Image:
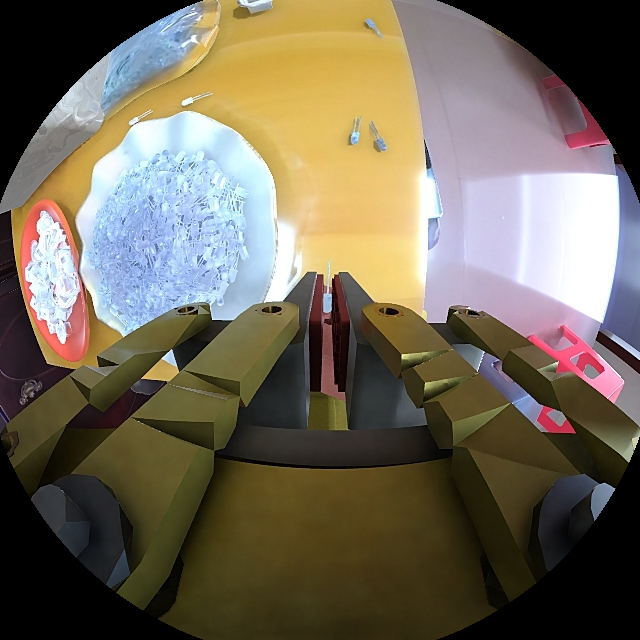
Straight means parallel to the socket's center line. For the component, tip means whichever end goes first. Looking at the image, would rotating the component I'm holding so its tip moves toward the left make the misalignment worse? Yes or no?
No
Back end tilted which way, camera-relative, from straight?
Away from the camera.
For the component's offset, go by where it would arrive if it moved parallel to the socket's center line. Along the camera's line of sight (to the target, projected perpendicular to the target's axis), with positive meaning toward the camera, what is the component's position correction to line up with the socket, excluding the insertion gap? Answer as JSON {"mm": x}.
{"mm": -6}
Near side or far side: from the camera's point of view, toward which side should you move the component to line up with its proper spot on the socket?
Far side
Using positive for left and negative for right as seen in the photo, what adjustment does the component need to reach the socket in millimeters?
-2 mm
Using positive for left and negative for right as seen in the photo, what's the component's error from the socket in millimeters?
+2 mm
